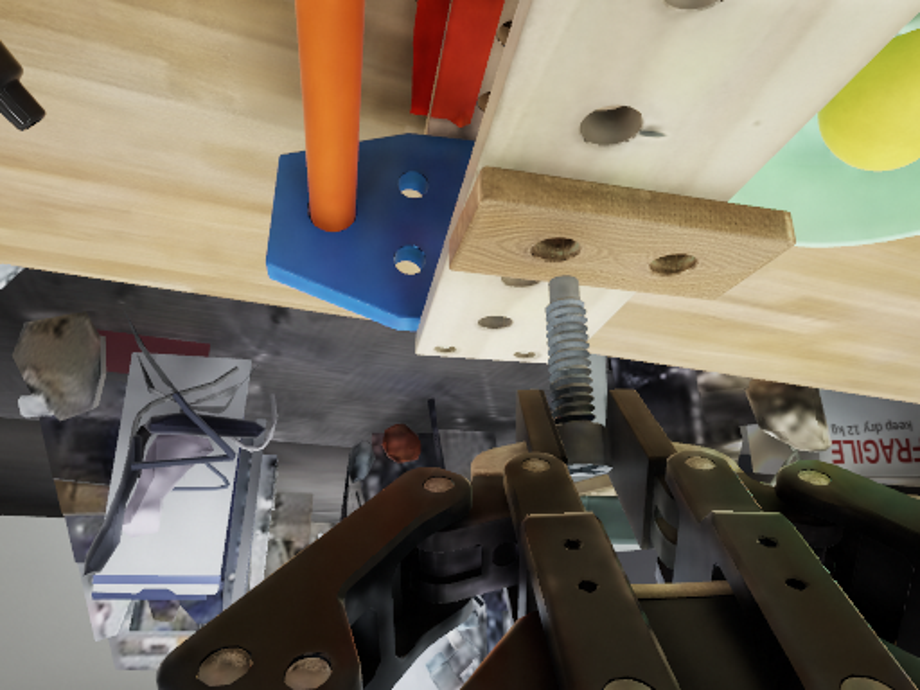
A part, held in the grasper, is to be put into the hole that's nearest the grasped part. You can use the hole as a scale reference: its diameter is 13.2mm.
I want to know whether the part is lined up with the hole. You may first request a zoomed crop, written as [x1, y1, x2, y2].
[460, 220, 680, 440]
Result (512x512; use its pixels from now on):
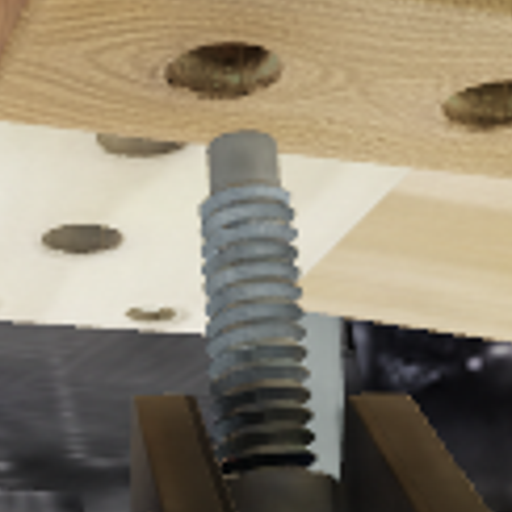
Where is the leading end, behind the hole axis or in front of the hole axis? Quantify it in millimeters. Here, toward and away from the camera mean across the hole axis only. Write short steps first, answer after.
Leading end at [241, 143], hole at [223, 71]
Gap along the axis ≈ 9.0 mm
Pushed straight in, it lands at [238, 76]
Its miss has a component of 5.2 px away from the viewer
Scale that way ≈ 3.93 px/mm
Offset = 5.2 / 3.93 = 1.3 mm
Final answer: Behind, 1.3 mm
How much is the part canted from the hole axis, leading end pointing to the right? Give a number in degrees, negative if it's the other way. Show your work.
Leading end at [241, 143]
30 mm back along its center line: [259, 384]
If it were straight, that would be at [253, 385]
The difference has a component of 6.4 px to the right
At about 9.09 px/mm, that's 6.4 / 9.09 = 0.7 mm
Its back end leans asin(0.7 / 30) = 1° that way, so its leading end points to the left
Final answer: -1
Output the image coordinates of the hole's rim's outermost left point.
[167, 75]
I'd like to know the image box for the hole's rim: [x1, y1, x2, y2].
[167, 44, 279, 97]
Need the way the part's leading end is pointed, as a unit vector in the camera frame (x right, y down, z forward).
[-0.01, -0.94, 0.35]
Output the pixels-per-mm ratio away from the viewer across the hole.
4.0
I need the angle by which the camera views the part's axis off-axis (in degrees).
64°
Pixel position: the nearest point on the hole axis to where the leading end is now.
[226, 139]
